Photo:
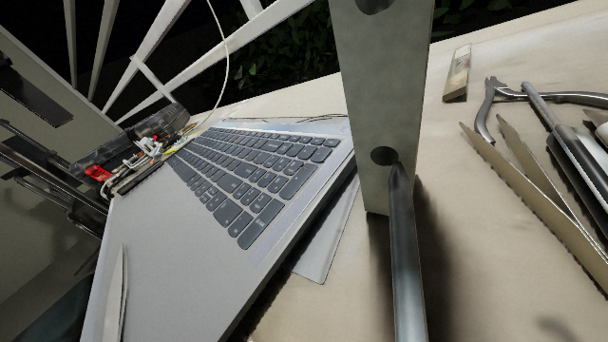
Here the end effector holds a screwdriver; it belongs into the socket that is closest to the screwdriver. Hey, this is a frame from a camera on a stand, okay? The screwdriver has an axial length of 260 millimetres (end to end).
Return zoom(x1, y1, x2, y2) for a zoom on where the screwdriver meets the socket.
zoom(350, 120, 460, 230)
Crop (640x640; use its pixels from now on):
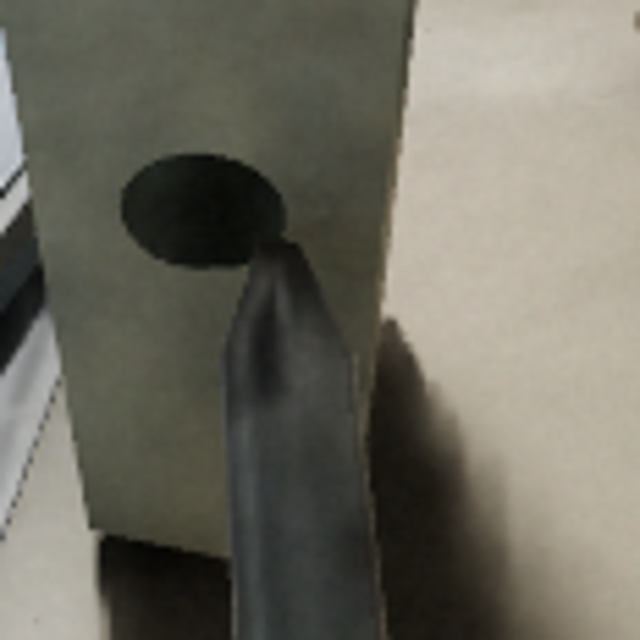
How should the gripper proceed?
Swing the screwdriver's back end 14° left and 15° closer to the camera, pivoting on its leading end. Move the screwdriver 5.0 mm left. Then guide it straight in.
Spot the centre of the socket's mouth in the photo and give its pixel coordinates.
(200, 215)
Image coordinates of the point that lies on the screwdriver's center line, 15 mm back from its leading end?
(292, 448)
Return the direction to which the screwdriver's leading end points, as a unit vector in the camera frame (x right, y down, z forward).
[0.15, -0.89, 0.44]
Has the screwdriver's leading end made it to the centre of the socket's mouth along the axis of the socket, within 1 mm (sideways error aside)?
yes
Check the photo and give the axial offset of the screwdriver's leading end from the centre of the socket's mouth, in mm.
0.9
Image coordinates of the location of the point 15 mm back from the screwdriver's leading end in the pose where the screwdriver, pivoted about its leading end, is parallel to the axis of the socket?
(239, 407)
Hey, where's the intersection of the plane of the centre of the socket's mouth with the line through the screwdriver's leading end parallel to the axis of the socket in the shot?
(277, 229)
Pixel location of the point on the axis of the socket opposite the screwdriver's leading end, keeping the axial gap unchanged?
(197, 223)
